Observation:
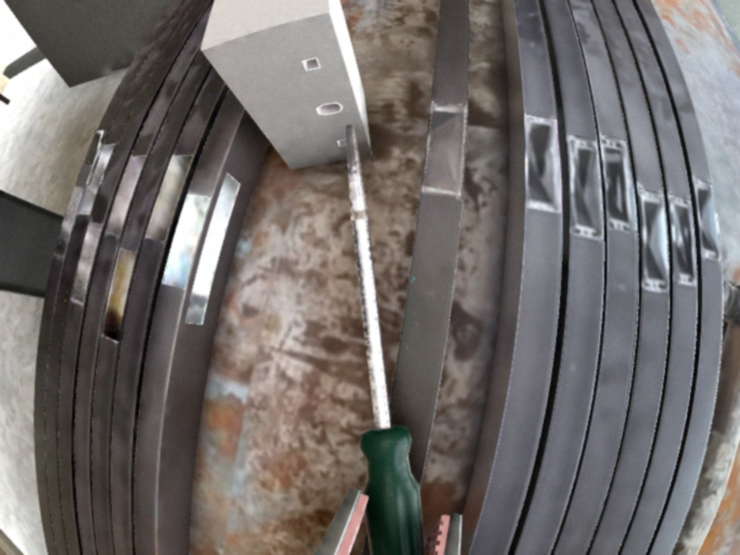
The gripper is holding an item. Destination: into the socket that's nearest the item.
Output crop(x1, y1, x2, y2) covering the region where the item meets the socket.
crop(310, 60, 410, 160)
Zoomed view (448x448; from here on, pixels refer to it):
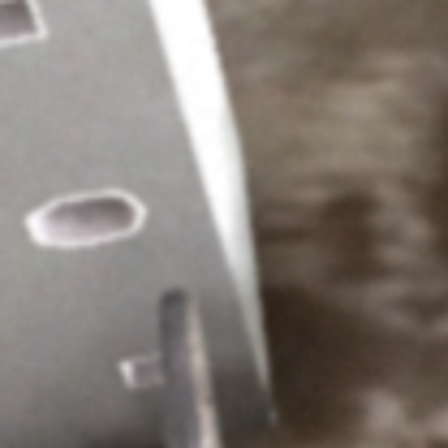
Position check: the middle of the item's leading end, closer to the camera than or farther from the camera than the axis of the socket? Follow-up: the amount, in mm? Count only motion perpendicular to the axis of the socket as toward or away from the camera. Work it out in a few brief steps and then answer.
Leading end at [176, 291], socket at [87, 219]
Gap along the axis ≈ 12.5 mm
Pushed straight in, it lands at [167, 196]
Its miss has a component of 16.7 px closer to the camera
Scale that way ≈ 5.85 px/mm
Offset = 16.7 / 5.85 = 2.9 mm
=> Closer, 2.9 mm
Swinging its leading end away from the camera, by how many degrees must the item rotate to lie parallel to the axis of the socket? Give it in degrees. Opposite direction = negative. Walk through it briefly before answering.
Leading end at [176, 291]
10 mm back along its center line: [185, 371]
If it were straight, that would be at [184, 373]
The difference has a component of 1.6 px closer to the camera
At about 5.52 px/mm, that's 1.6 / 5.52 = 0.3 mm
Its rear end leans asin(0.3 / 10) = 2° that way, so its leading end points farther from the camera
=> -2
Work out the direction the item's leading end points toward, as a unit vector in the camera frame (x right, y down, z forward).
[-0.11, -0.97, 0.22]
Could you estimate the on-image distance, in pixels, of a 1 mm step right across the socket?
9.6
